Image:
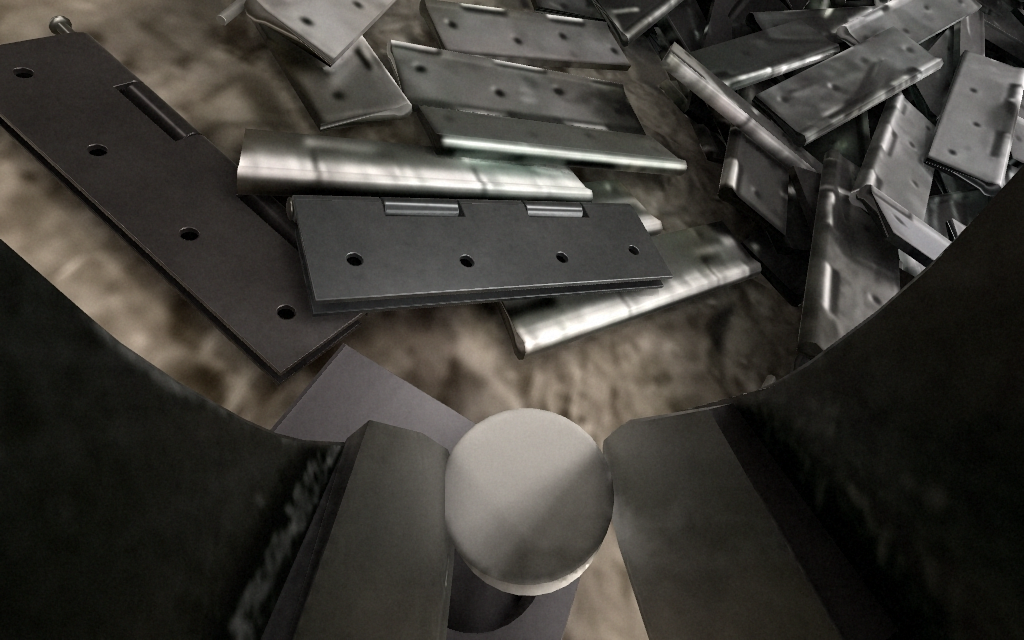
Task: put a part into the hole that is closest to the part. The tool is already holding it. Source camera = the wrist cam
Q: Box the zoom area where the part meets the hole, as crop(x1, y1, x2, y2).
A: crop(300, 260, 680, 640)
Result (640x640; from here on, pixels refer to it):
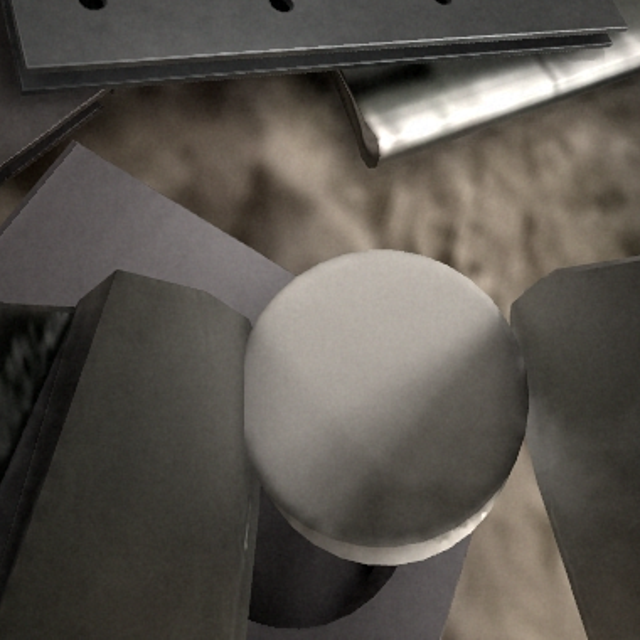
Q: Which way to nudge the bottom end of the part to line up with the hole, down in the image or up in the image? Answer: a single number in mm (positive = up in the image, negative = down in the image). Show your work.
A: Leading end at (383, 421), hole at (294, 472)
Gap along the axis ≈ 12.4 mm
Pushed straight in, it lands at (343, 448)
Its miss has a component of 29.7 px up in the image
Scale that way ≈ 8.48 px/mm
Offset = 29.7 / 8.48 = 3.5 mm
Answer: -3.5
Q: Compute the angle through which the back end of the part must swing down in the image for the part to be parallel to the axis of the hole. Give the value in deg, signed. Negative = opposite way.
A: -2
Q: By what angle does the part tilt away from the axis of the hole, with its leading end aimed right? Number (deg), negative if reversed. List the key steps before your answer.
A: Leading end at (383, 421)
10 mm back along its center line: (381, 397)
If it were straight, that would be at (420, 395)
The difference has a component of 36.0 px left
At about 8.65 px/mm, that's 36.0 / 8.65 = 4.2 mm
Its back end leans asin(4.2 / 10) = 25° that way, so its leading end points right
Answer: +25
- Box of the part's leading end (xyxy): [254, 297, 514, 565]
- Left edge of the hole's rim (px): (159, 459)
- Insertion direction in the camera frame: [-0.38, 0.54, 0.75]
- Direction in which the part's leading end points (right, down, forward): [0.04, 0.55, 0.83]
